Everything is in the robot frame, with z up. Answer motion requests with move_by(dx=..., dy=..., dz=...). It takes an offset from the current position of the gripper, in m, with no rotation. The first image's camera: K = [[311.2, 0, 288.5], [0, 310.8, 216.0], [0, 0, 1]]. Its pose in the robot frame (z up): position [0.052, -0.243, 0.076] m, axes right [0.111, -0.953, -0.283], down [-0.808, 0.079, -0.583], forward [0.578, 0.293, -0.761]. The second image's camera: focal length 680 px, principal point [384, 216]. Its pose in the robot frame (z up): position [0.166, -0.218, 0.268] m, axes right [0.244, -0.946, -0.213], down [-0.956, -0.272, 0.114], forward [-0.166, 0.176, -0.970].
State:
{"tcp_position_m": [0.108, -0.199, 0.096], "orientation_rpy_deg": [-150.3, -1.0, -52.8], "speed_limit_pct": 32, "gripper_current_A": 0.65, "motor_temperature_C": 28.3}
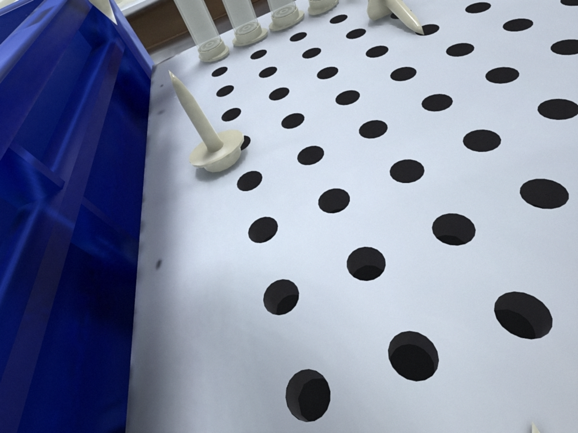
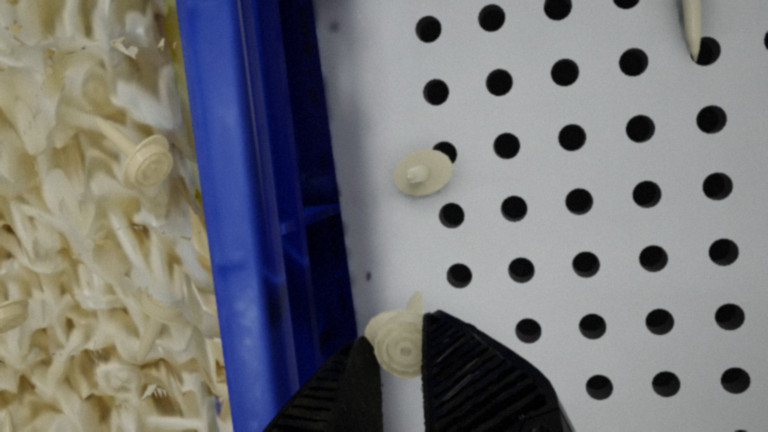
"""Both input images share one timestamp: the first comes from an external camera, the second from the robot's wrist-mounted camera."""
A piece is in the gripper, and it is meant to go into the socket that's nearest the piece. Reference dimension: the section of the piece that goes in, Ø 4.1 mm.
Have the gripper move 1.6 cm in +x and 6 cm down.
move_by(dx=0.016, dy=0.000, dz=-0.060)

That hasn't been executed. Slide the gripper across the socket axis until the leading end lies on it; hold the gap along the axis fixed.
move_by(dx=-0.006, dy=-0.008, dz=0.000)
